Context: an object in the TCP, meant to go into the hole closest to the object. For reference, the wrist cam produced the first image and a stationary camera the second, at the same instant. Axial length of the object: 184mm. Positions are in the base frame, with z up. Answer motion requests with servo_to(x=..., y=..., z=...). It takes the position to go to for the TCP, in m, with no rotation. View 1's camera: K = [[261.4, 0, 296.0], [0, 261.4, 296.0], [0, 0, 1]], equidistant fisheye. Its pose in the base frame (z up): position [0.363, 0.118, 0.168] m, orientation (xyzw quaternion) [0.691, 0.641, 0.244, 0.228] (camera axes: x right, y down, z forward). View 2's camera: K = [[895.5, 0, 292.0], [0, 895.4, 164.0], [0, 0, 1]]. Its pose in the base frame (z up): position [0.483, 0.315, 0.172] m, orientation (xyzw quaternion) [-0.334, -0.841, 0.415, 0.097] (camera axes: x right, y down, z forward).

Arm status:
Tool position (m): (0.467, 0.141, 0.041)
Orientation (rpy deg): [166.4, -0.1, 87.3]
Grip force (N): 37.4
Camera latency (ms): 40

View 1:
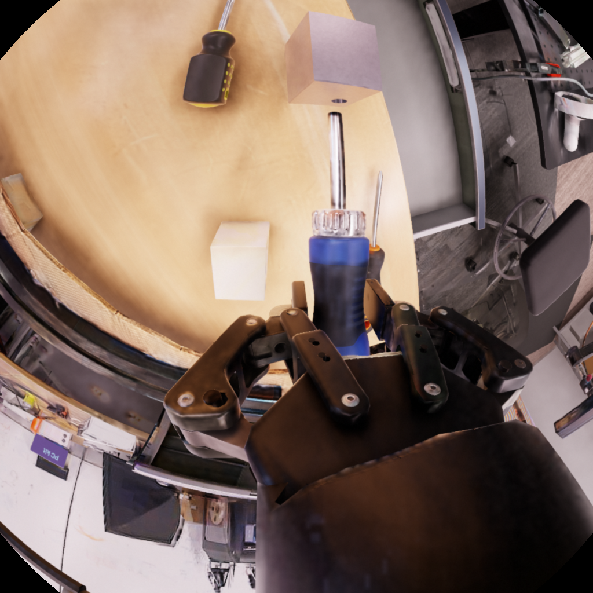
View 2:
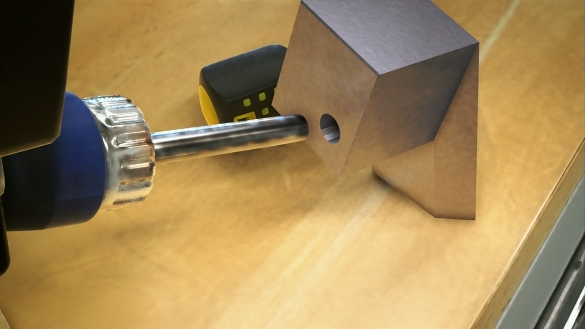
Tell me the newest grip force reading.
37.4 N

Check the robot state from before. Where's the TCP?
(0.467, 0.141, 0.041)
